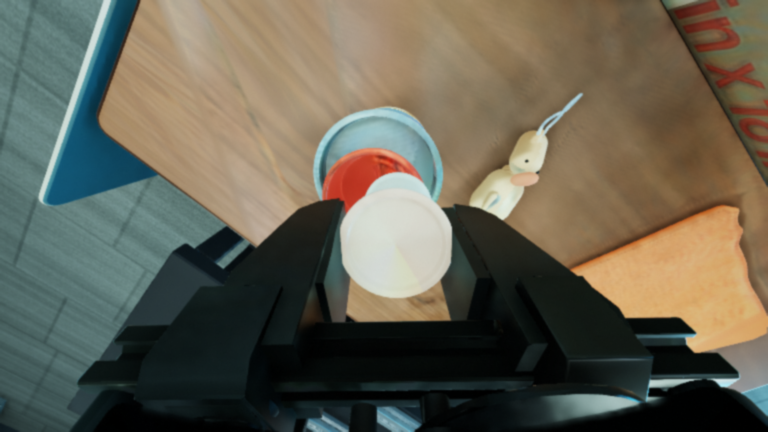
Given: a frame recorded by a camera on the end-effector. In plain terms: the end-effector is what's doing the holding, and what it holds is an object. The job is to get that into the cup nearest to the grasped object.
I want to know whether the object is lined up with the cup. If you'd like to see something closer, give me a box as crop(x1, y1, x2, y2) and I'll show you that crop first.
crop(270, 110, 530, 370)
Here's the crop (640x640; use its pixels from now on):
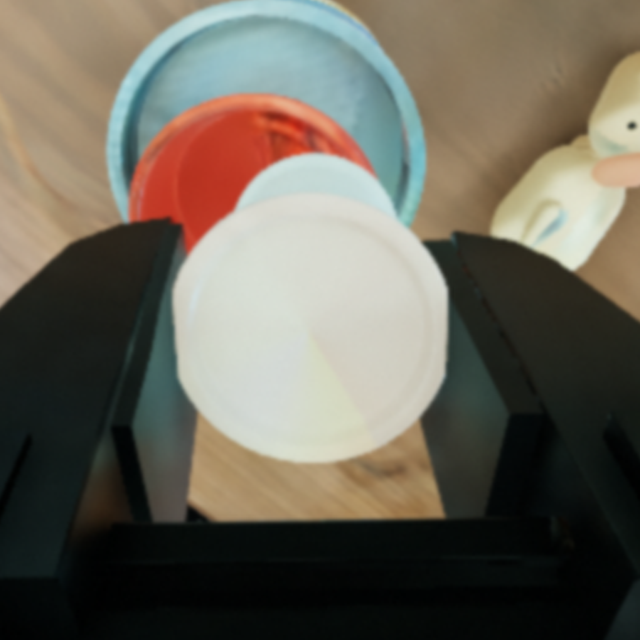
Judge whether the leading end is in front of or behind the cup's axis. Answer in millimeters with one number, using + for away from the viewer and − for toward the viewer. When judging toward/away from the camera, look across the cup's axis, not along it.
-2.2
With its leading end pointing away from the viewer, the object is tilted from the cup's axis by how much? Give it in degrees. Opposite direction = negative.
10
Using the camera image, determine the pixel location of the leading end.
[314, 237]
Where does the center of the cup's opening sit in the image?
[254, 226]
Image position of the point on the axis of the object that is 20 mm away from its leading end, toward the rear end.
[312, 265]
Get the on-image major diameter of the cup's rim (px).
235
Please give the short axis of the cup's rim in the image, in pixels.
216
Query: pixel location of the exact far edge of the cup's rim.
[235, 326]
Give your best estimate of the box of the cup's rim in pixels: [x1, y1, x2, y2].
[140, 109, 372, 328]
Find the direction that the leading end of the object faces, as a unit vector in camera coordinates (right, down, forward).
[0.06, -0.24, 0.97]
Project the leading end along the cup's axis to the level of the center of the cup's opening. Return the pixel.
[315, 228]
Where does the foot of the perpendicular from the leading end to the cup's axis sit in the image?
[251, 235]
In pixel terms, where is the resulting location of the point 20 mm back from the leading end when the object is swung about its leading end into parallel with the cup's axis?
[309, 287]
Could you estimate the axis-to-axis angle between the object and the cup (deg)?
10
